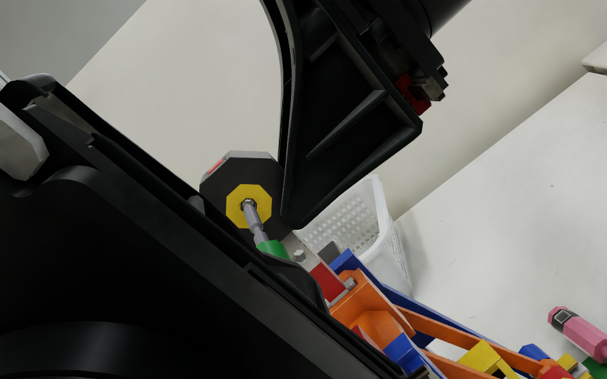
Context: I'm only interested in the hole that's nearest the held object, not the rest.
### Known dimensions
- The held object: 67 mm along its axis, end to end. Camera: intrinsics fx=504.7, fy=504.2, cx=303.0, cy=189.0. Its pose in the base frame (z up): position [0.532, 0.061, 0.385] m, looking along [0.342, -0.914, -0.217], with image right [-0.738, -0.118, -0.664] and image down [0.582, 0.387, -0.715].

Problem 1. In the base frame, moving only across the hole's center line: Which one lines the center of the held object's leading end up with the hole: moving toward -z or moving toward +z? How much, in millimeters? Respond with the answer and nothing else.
-z, 3.7 mm
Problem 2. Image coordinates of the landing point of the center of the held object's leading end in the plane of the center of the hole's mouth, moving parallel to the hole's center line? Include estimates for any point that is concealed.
(246, 198)
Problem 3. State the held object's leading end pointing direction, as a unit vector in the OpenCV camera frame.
[-0.33, -0.56, 0.76]
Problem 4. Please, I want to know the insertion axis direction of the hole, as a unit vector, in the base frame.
[0.32, -0.95, 0.02]
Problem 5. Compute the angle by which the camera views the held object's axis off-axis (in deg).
40 degrees
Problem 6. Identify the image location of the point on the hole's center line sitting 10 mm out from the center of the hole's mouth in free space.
(249, 211)
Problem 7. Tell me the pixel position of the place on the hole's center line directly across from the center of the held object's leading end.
(250, 214)
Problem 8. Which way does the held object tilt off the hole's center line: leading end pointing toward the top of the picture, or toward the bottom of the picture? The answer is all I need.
Up
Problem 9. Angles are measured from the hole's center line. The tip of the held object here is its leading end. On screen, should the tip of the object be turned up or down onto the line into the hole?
down
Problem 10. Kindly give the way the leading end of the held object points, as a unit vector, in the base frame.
[0.17, -0.87, 0.46]
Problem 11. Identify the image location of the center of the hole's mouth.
(249, 206)
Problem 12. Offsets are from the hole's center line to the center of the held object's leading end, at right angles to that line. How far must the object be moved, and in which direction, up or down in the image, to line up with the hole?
4.0 mm down
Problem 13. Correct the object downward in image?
Yes
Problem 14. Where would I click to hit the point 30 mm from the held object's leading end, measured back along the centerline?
(265, 249)
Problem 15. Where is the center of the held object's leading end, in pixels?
(247, 206)
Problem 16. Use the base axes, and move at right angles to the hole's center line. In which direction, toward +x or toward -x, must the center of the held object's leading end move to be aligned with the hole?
+x
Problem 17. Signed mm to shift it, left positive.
-1.2 mm
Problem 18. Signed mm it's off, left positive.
1.2 mm
